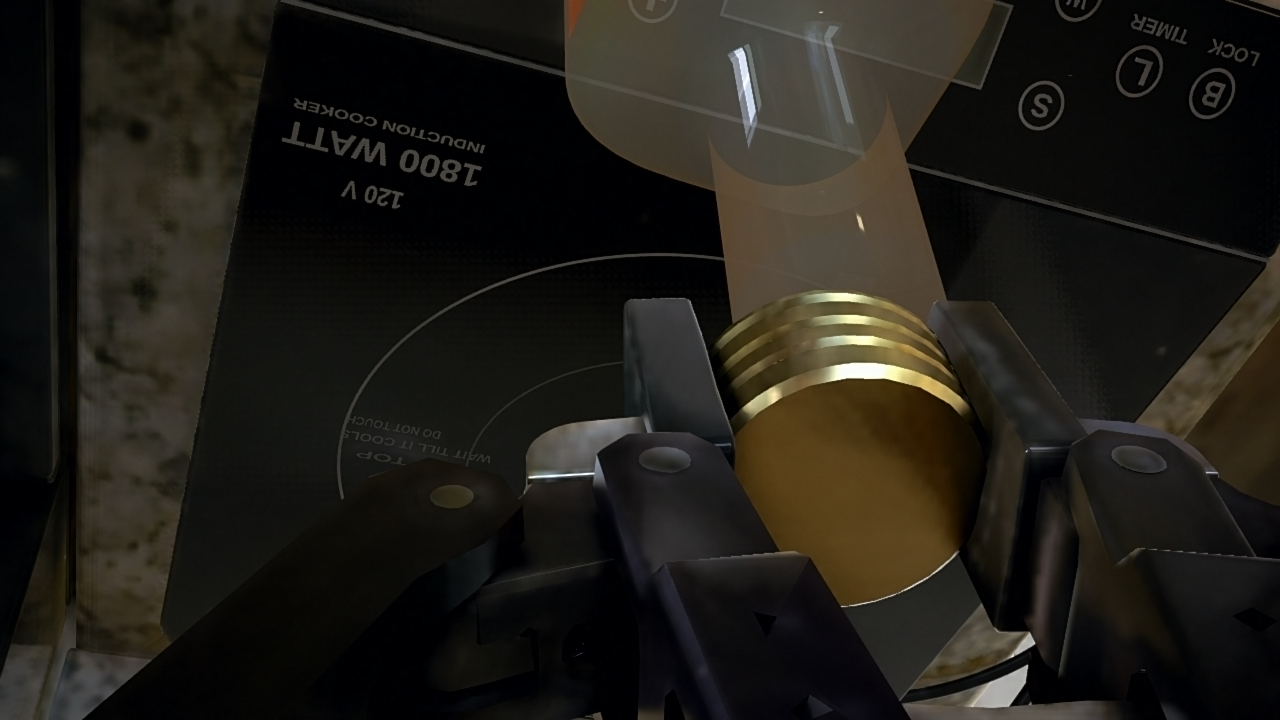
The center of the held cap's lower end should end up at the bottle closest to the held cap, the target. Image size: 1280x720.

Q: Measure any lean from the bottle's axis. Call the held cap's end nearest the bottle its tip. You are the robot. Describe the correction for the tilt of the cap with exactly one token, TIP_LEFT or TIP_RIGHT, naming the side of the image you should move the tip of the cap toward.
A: TIP_RIGHT
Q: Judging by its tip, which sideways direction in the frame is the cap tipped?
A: Left
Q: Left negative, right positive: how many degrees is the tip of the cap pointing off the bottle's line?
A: -4°
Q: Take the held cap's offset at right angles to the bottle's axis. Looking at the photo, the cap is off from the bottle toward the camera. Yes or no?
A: No
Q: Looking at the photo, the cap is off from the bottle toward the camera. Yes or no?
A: No
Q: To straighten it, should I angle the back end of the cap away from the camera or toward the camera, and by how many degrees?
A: Away from the camera, 13 degrees
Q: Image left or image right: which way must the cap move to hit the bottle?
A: Image right
